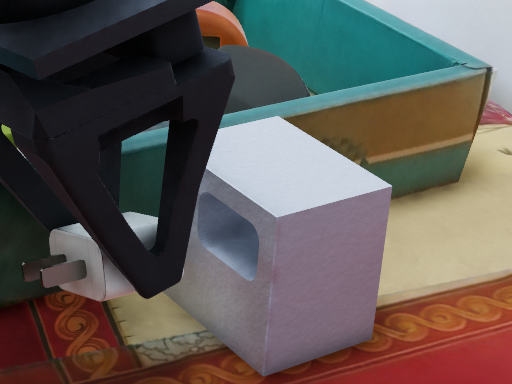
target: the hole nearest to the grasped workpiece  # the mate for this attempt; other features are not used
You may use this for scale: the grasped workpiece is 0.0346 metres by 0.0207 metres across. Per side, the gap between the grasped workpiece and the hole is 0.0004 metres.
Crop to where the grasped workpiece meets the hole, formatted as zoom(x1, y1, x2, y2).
zoom(40, 74, 350, 384)
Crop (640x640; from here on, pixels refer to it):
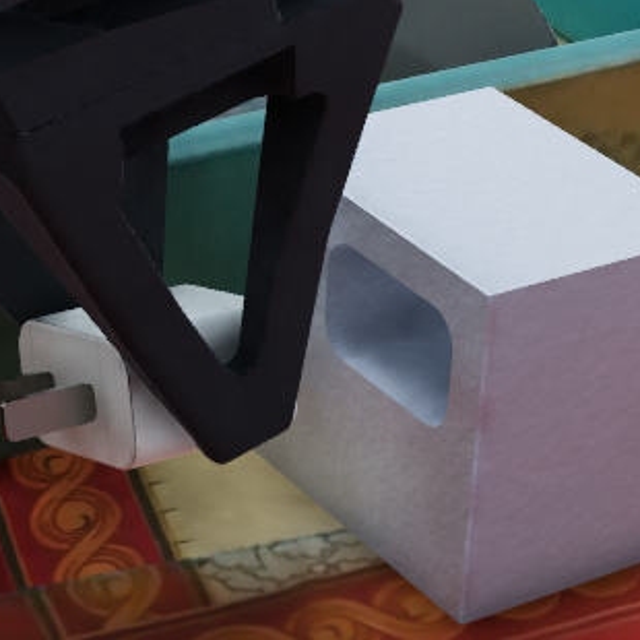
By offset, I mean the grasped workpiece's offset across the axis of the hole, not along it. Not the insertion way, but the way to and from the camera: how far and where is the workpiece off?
7.5 mm too far from the camera
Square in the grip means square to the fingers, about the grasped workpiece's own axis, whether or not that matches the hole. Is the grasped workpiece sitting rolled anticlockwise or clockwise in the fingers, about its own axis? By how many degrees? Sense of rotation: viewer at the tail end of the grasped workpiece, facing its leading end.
9 degrees anticlockwise
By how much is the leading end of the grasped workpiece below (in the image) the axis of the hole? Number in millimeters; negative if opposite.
-3.2
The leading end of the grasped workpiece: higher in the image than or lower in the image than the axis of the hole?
higher
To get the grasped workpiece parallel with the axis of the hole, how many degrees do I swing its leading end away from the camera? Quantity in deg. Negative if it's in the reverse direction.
-1
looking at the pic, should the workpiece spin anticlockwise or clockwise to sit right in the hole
clockwise
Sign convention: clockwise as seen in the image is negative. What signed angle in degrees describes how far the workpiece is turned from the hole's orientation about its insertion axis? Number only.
18
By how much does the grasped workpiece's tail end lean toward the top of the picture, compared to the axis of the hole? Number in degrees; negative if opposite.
+1
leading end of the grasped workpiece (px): [239, 353]
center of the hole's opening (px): [386, 333]
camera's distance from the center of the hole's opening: 47.5 cm
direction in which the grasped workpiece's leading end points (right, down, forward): [0.80, -0.19, 0.57]
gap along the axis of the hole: 23.4 mm
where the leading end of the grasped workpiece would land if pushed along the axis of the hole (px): [358, 321]
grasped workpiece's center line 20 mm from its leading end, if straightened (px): [131, 382]
